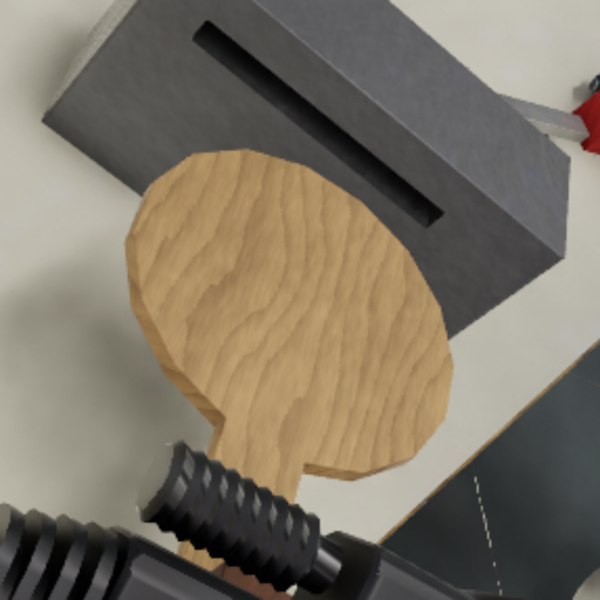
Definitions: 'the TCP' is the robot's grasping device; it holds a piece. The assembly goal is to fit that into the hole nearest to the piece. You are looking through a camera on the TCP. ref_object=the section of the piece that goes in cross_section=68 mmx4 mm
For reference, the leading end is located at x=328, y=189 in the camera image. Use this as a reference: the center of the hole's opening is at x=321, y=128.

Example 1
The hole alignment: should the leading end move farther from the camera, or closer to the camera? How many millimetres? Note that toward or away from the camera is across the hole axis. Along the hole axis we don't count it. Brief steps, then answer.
Leading end at x=328, y=189, hole at x=321, y=128
Gap along the axis ≈ 36.2 mm
Pushed straight in, it lands at x=354, y=92
Its miss has a component of 42.6 px closer to the camera
Scale that way ≈ 3.98 px/mm
Offset = 42.6 / 3.98 = 10.7 mm
=> farther, 10.7 mm

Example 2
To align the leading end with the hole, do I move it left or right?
left

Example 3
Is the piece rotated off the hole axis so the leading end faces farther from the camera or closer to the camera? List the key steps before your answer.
If it were straight, the piece would be seen about 36° from end-on
It's seen about 40° from end-on
Its tail end leans 40 - 36 = 4° farther from the camera, so its leading end points closer to the camera
=> closer

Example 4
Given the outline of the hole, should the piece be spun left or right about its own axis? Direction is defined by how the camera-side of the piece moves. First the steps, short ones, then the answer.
Across its leading end, its midline runs from x=285, y=162 to x=370, y=216
Matched to the hole, that would run from x=288, y=158 to x=367, y=219
So it's rolled about 6° left
=> right
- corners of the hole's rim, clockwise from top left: x=207, y=18, x=445, y=213, x=426, y=228, x=190, y=38
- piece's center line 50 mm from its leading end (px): x=279, y=370
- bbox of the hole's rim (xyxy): [190, 18, 445, 228]
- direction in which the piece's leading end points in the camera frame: [0.25, -0.76, 0.60]
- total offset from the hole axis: 11.8 mm
